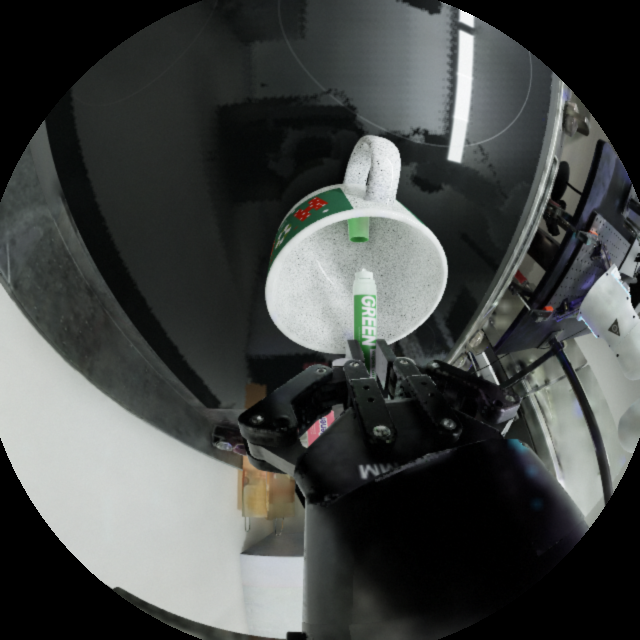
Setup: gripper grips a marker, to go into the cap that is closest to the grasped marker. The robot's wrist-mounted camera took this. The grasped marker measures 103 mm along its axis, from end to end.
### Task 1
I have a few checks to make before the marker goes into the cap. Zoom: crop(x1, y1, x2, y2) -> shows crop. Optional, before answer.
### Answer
crop(310, 200, 430, 320)
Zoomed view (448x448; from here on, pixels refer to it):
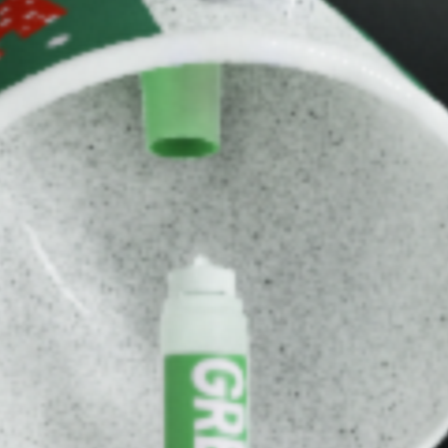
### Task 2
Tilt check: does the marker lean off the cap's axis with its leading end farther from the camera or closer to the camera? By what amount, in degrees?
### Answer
2° farther
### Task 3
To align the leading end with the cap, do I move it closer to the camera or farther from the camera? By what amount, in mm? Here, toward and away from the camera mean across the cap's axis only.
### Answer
Can't tell exactly from this view: probably between 3.0 mm closer and 8.0 mm farther. A closer look or another angle would help.
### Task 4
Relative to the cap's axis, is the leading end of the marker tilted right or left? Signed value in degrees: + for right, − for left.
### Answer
-1
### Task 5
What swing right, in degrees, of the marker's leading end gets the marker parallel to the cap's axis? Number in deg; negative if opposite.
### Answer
1
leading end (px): (201, 256)
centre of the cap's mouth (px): (182, 147)
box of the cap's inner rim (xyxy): [149, 136, 216, 158]
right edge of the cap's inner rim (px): (216, 147)
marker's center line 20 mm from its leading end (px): (203, 352)
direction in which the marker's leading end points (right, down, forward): [0.00, -1.00, 0.02]
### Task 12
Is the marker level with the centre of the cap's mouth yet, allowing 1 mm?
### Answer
no
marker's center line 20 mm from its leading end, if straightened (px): (201, 353)
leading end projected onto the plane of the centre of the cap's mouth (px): (199, 141)
